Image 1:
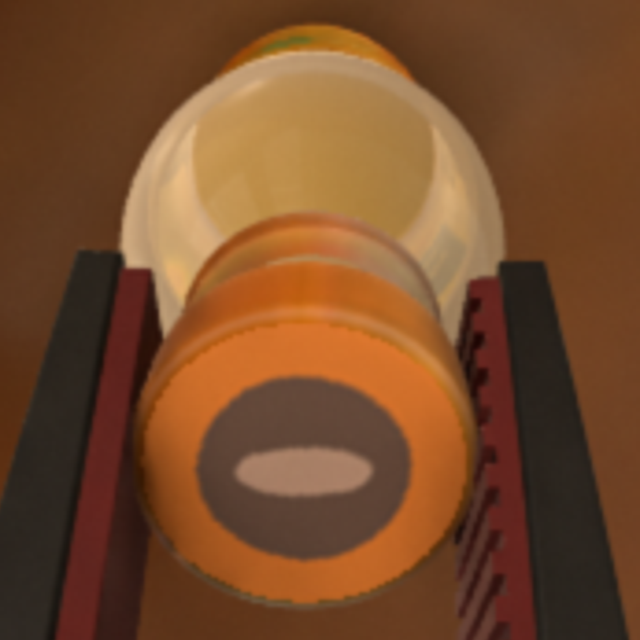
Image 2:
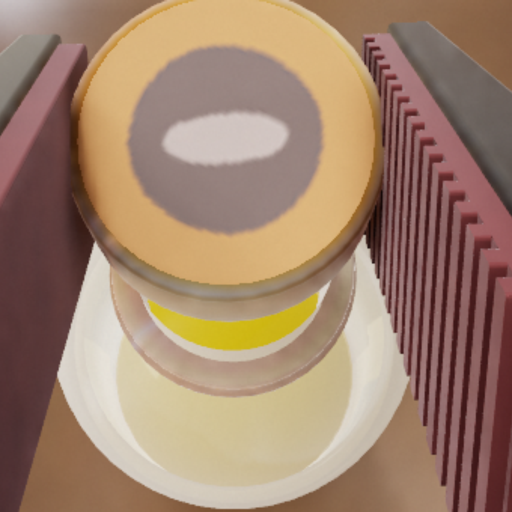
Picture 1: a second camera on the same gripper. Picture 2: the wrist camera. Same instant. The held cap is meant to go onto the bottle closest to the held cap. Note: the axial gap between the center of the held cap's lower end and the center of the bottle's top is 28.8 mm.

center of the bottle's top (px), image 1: (311, 352)
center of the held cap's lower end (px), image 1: (306, 411)
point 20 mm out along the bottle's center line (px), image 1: (310, 414)
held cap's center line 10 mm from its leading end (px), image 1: (304, 454)
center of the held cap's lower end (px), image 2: (227, 176)
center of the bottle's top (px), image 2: (232, 266)
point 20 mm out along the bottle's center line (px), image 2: (232, 232)
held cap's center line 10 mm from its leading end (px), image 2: (226, 149)
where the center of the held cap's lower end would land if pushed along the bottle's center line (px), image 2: (228, 235)
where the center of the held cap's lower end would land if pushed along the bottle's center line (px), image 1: (308, 321)

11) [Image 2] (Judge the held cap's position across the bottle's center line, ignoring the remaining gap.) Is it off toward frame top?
Yes

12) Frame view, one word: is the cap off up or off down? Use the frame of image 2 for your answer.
up

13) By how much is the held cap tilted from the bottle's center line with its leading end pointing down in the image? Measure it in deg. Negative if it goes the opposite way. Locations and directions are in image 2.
-1

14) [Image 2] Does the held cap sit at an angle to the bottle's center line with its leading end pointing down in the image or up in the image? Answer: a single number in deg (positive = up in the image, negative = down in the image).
+1

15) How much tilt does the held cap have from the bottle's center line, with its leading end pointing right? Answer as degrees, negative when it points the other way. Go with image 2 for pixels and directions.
+1

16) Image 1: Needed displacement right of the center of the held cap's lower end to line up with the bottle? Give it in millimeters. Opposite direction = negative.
0
